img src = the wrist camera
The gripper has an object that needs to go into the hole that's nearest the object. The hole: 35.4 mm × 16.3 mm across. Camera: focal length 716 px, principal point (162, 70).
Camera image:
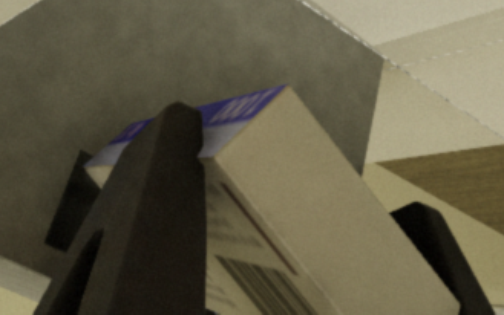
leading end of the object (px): (164, 214)
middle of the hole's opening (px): (149, 238)
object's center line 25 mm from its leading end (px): (226, 222)
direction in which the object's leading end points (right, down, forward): [-0.33, 0.14, 0.93]
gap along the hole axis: 4.4 mm
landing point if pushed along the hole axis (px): (149, 215)
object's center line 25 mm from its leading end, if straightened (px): (264, 201)
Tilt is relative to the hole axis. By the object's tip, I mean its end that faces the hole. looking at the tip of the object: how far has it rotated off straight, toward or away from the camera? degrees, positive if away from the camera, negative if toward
+15°
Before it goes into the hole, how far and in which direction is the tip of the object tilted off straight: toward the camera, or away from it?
15° away from the camera
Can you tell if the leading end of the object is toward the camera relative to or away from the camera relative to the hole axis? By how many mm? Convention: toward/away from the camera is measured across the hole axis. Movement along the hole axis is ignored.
0.5 mm away
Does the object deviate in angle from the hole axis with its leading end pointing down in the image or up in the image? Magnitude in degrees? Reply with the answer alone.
5 degrees up
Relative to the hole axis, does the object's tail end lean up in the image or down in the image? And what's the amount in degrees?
5 degrees down
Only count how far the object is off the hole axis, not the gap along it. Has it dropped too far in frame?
No
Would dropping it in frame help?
Yes
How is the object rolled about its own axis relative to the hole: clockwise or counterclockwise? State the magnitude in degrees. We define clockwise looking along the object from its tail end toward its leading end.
24 degrees clockwise
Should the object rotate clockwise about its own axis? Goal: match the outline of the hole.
no
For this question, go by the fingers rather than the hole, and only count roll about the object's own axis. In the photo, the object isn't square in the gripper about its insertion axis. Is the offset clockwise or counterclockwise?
Clockwise
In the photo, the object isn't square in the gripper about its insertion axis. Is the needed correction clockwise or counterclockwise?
Counterclockwise
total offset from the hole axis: 3.7 mm
